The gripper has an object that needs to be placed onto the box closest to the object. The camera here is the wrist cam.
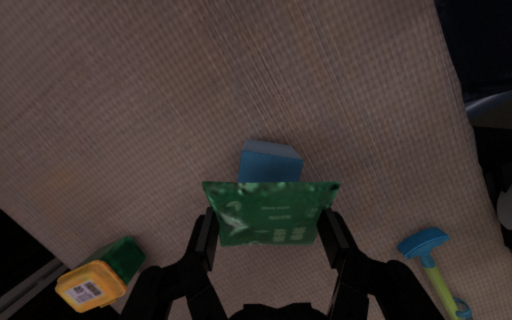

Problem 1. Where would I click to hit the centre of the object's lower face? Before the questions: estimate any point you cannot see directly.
[269, 217]
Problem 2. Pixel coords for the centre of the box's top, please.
[266, 189]
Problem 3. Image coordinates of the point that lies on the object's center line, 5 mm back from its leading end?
[269, 223]
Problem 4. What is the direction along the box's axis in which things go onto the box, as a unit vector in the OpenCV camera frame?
[0.01, -0.27, 0.96]
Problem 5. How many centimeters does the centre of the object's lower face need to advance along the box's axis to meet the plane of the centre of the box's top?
Unclear from this far: probably 5 to 7.2 cm. A closer look would settle it.
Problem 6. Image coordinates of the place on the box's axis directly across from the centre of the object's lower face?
[270, 221]
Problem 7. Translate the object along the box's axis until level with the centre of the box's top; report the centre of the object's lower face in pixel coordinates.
[266, 185]
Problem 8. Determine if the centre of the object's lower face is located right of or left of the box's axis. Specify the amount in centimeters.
0.0 cm
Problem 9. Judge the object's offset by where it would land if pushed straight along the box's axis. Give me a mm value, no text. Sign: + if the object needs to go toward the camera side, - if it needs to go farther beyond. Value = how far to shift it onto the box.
-4
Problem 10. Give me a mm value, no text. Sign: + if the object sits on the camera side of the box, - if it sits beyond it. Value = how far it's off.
4
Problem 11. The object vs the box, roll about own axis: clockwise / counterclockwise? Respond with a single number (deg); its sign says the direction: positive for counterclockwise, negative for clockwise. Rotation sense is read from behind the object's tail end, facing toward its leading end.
8
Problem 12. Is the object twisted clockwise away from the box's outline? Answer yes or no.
No
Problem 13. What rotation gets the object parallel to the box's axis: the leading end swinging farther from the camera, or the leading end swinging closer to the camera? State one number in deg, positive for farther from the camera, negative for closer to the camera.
28
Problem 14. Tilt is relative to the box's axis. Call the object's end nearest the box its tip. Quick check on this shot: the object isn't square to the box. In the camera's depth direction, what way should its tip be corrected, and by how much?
Away from the camera, 28°
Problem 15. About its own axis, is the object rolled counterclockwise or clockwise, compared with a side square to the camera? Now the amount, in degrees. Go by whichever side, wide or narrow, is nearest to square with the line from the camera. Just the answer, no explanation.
6° clockwise
